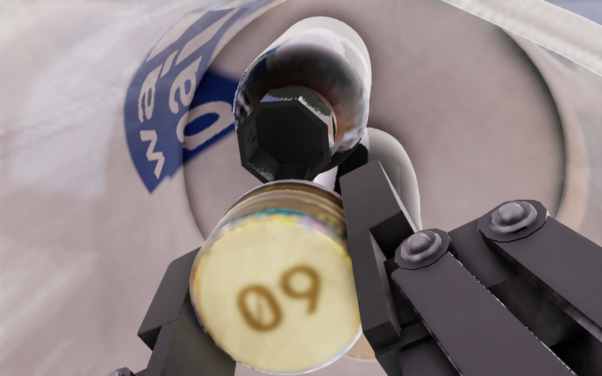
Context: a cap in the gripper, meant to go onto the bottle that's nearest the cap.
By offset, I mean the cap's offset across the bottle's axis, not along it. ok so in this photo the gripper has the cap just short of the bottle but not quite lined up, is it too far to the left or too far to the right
too far to the right
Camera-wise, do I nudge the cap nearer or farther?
nearer
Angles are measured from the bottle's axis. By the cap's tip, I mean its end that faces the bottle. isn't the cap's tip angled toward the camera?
no
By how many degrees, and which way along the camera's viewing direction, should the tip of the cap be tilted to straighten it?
7° toward the camera
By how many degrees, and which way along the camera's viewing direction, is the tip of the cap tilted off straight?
7° away from the camera
